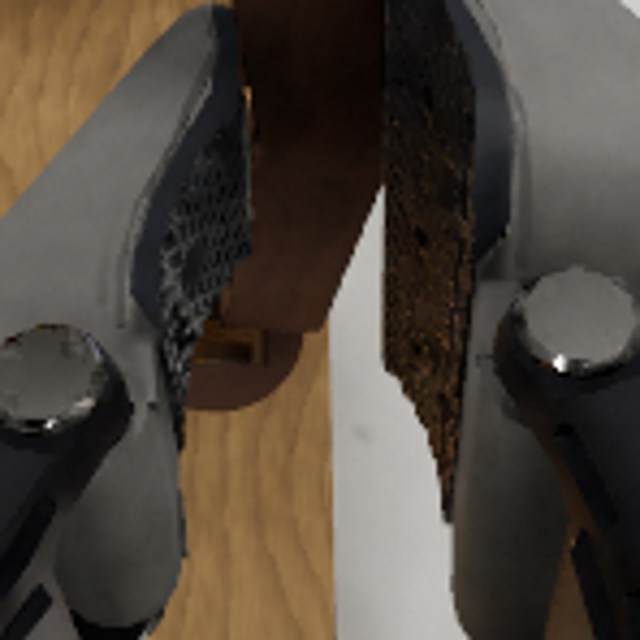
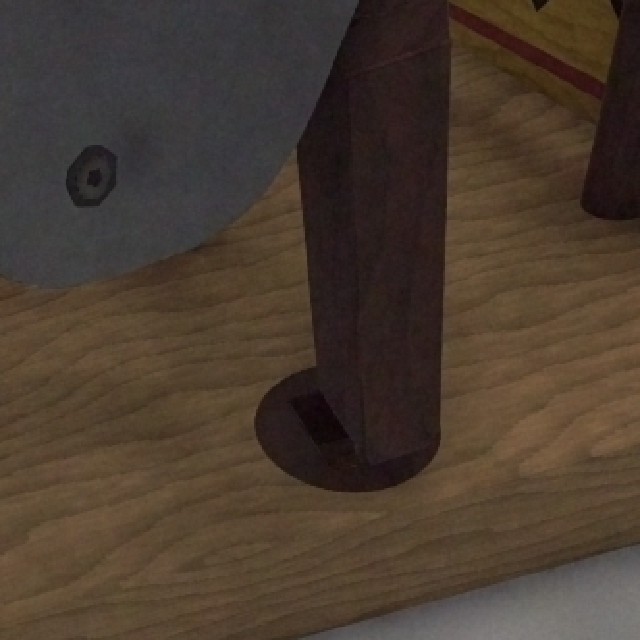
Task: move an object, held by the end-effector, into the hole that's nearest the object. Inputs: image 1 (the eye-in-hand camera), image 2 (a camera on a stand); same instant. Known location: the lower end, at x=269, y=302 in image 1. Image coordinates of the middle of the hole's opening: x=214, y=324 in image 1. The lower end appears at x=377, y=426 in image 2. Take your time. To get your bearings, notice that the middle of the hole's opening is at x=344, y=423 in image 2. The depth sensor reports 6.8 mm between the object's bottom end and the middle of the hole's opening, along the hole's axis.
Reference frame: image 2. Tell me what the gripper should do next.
Swing the object's top 3° right, pivoting on its lower end. Move the object 4.7 mm left and 6.5 mm away from the camera. Then push it straight in.
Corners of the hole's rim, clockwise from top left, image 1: x=165, y=286, x=266, y=290, x=265, y=362, x=161, y=359
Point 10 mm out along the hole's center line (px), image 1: x=218, y=300
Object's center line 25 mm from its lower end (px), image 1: x=285, y=245
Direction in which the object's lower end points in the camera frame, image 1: [-0.12, 0.45, 0.89]
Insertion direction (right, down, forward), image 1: [-0.12, 0.50, 0.86]
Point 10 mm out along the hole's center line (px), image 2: x=345, y=378
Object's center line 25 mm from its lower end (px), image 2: x=372, y=300
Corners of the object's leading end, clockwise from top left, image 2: x=326, y=406, x=385, y=387, x=432, y=449, x=368, y=469
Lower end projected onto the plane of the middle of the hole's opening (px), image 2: x=375, y=457
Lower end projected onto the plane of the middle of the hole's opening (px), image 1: x=266, y=318
